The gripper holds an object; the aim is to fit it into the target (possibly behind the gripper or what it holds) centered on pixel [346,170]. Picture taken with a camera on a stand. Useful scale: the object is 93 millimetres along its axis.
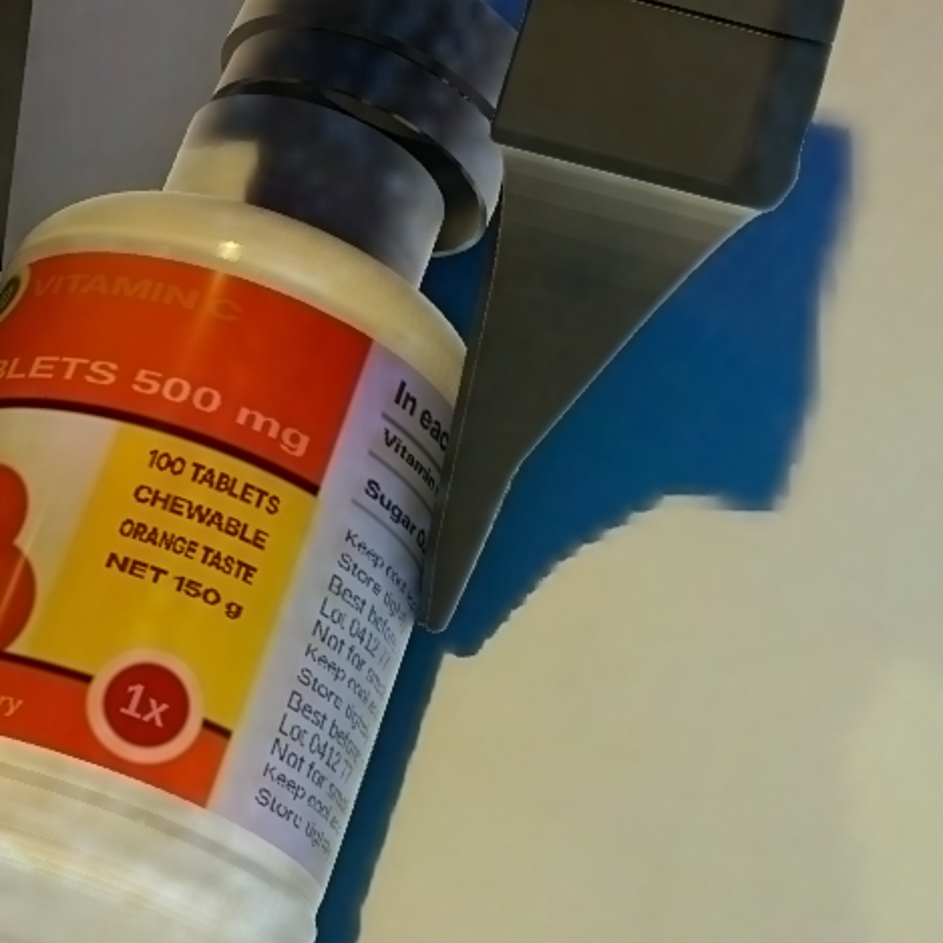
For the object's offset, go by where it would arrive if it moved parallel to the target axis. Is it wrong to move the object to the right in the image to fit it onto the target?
No

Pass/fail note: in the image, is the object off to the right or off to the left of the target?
Off to the left

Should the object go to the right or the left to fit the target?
It should go to the right.

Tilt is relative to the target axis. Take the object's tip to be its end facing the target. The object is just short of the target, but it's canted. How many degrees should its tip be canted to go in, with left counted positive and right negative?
-4°

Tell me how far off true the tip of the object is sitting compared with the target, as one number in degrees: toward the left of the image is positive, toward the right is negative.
4°

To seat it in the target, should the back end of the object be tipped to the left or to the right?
left

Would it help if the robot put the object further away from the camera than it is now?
Yes

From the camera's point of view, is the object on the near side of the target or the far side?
The near side.

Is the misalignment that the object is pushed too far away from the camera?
No
